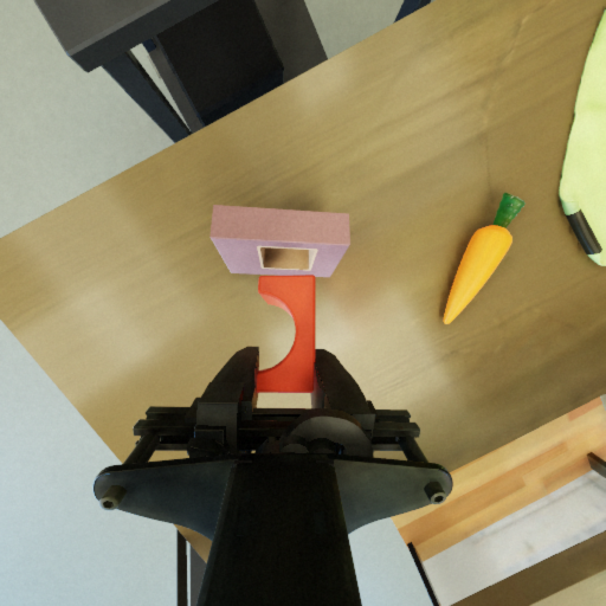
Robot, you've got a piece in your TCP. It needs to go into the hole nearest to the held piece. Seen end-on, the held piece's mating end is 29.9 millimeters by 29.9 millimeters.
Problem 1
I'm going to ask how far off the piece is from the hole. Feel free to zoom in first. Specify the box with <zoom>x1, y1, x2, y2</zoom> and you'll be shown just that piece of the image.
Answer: <zoom>170, 150, 490, 470</zoom>
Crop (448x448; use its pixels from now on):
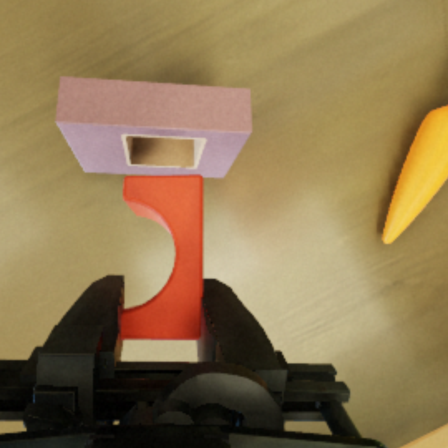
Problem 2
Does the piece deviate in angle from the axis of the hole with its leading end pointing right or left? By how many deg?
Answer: left, 1°
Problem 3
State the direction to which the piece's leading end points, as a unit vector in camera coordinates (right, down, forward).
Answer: [0.00, -0.98, 0.21]
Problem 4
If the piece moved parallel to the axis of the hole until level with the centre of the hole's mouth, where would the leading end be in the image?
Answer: (167, 133)
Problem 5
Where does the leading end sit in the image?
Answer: (166, 185)
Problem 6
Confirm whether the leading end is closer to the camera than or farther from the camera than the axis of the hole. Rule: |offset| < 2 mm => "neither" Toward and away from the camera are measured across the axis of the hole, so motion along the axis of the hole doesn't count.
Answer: closer
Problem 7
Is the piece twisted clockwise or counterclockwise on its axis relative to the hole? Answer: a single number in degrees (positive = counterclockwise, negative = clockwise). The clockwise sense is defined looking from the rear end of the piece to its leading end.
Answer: +7
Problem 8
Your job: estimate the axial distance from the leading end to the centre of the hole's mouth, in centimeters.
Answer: 2.36 cm
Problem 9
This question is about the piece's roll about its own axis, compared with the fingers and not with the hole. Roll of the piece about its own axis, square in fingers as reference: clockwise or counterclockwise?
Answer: counterclockwise
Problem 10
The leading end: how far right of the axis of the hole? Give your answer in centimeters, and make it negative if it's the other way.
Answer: +0.18
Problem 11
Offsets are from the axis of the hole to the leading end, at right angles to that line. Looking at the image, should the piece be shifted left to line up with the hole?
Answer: Yes
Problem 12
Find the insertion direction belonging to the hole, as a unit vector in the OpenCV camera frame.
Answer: [0.01, -0.97, 0.23]
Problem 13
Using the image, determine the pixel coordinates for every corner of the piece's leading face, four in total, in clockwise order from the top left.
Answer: (123, 174), (203, 173), (201, 195), (136, 195)
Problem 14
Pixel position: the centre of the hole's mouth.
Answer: (163, 153)
